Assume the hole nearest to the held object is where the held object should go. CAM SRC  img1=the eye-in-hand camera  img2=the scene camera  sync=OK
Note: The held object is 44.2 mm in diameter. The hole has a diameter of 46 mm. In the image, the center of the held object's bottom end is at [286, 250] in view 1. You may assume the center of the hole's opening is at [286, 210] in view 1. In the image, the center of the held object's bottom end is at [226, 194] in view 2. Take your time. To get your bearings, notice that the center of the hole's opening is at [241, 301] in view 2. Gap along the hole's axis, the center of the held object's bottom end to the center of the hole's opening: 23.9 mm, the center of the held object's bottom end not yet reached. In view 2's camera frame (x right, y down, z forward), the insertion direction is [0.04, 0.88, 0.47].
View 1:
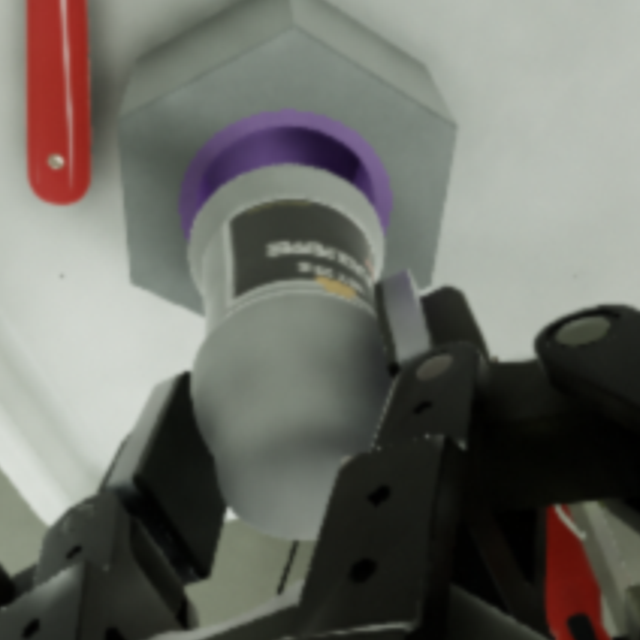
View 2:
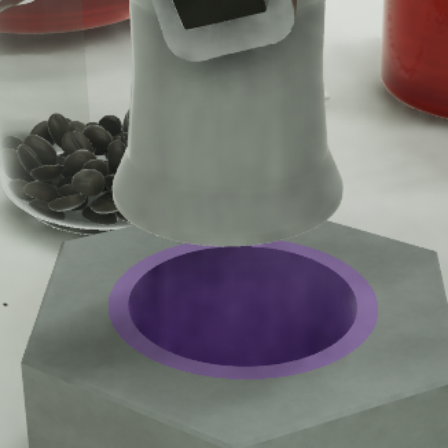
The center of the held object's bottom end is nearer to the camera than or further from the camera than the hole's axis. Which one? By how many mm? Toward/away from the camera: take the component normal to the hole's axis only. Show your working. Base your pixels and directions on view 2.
View 2: leading end at [226, 194], hole at [241, 301]
View 1: leading end at [286, 250], hole at [286, 210]
Let g be the gap along the axis, d the offset away from view 2's camera, and s the offset to the right in view 2
s ≈ -3.0 mm
In view 2 it looks 20.7 mm out along the axis: 0.85 g + 0.52 d = 20.7
In view 1 it looks -0.7 mm across the axis (right is positive): 0.9 d + 0.44 s = -0.7
Solving: g = 23.9 mm, d = 0.7 mm
Answer: 0.7 mm further
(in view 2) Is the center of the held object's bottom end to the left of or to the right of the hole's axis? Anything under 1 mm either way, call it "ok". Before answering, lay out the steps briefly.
Leading end at [226, 194], hole at [241, 301]
Gap along the axis ≈ 23.9 mm
Pushed straight in, it lands at [226, 299]
Its miss has a component of 15.0 px to the left
Scale that way ≈ 4.96 px/mm
Offset = 15.0 / 4.96 = 3.0 mm
Answer: left
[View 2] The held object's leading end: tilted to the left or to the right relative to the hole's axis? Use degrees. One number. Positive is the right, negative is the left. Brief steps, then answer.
Leading end at [226, 194]
20 mm back along its center line: [226, 97]
If it were straight, that would be at [226, 98]
The difference has a component of 0.1 px to the left
At about 5.39 px/mm, that's 0.1 / 5.39 = 0.0 mm
Its rear end leans asin(0.0 / 20) = 0° that way
Answer: 0
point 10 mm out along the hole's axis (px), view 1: [287, 230]
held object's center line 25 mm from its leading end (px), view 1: [292, 316]
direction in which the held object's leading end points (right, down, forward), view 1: [-0.05, -0.56, 0.82]
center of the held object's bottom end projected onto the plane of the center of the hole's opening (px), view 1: [282, 200]
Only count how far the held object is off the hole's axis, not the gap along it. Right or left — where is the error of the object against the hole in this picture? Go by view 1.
Left
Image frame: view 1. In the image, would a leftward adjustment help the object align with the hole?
No
